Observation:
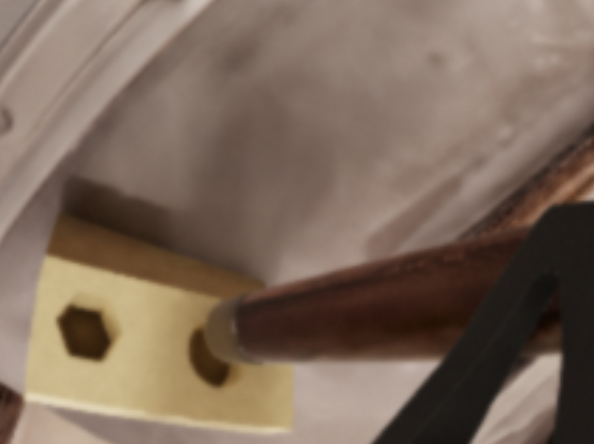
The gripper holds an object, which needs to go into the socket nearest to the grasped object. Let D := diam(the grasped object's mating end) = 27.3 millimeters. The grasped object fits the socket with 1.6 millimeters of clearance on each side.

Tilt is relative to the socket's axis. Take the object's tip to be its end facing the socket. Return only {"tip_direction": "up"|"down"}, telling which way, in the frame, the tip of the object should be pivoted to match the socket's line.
{"tip_direction": "down"}
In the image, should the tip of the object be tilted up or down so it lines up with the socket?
down
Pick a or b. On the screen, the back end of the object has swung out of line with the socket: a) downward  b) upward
a
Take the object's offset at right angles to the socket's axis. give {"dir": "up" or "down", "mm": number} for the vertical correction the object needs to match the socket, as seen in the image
{"dir": "down", "mm": 6}
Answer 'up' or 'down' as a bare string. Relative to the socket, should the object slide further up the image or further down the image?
down
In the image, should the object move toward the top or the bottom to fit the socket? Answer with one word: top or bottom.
bottom
